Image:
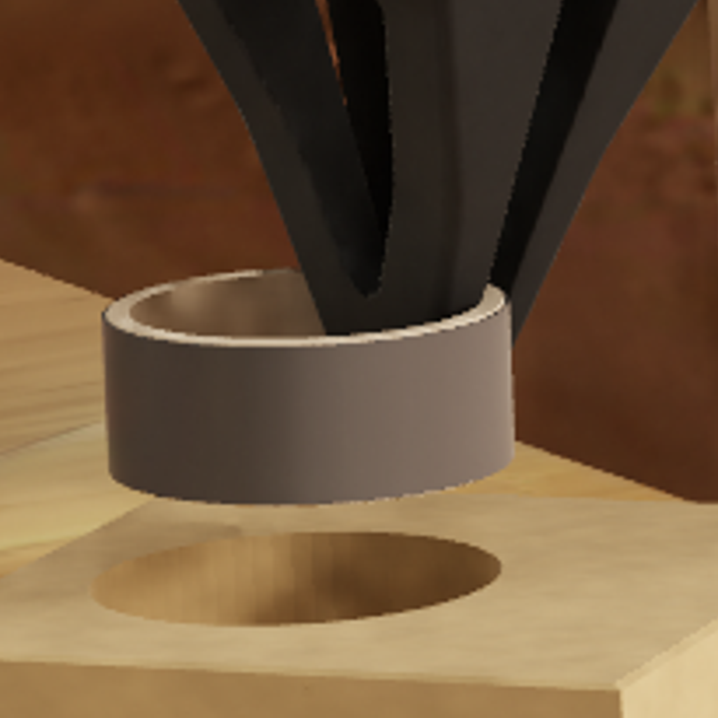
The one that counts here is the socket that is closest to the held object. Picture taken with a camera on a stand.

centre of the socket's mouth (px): (295, 577)
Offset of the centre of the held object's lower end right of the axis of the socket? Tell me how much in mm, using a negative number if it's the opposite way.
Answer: 2
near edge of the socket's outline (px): (297, 624)
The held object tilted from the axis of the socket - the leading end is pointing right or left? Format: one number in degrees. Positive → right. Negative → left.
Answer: -1
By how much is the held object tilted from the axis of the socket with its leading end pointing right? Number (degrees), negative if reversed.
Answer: -1
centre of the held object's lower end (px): (311, 465)
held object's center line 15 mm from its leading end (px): (306, 330)
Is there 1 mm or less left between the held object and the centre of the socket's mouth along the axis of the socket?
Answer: no
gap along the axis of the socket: 11 mm
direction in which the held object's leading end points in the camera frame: [0.04, 0.98, 0.21]
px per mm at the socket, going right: 9.2
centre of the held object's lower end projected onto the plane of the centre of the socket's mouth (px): (317, 564)
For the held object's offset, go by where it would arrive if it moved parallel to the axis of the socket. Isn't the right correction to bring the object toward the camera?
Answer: Yes
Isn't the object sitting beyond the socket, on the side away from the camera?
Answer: Yes
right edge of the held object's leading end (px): (514, 456)
